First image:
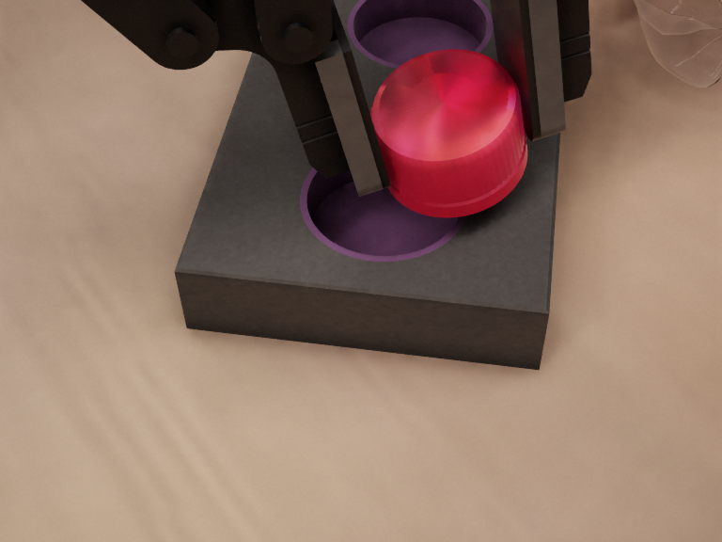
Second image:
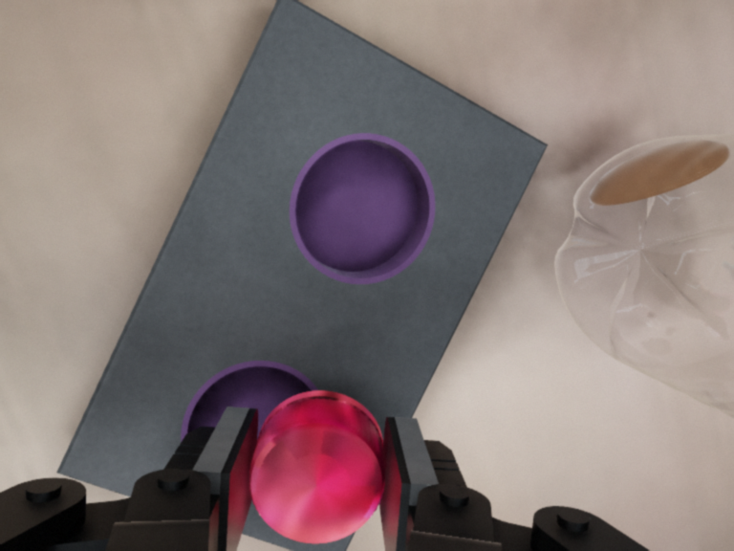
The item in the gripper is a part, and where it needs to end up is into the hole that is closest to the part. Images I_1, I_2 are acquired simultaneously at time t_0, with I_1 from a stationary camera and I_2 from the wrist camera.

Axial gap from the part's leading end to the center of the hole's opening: 0.87 cm
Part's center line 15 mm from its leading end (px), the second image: (317, 482)
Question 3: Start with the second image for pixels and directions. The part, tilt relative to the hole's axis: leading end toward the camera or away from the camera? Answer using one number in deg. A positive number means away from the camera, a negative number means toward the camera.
-1
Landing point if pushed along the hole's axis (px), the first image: (452, 188)
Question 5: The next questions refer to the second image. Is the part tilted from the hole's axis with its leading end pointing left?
No
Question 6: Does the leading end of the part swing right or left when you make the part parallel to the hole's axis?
Left
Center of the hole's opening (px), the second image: (256, 431)
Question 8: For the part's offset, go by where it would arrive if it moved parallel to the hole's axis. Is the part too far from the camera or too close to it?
Too far from the camera, by 5.4 mm.
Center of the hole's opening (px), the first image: (384, 196)
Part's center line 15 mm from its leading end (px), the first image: (444, 109)
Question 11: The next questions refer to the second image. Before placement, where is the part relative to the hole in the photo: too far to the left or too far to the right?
It's too far to the right.
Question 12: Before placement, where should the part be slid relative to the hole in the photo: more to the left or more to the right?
It should be slid more to the left.
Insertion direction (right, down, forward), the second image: [-0.22, -0.17, 0.96]
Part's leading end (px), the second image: (320, 449)
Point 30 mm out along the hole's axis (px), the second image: (266, 489)
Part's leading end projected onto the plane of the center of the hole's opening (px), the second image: (315, 435)
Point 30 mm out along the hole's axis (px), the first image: (384, 85)
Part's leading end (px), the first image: (454, 158)
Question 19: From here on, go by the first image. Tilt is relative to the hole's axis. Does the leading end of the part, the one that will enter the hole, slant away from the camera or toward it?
away
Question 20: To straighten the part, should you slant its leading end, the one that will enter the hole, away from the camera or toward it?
toward
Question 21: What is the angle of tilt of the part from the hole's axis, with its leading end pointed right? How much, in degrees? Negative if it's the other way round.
+10
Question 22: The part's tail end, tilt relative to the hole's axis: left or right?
Left
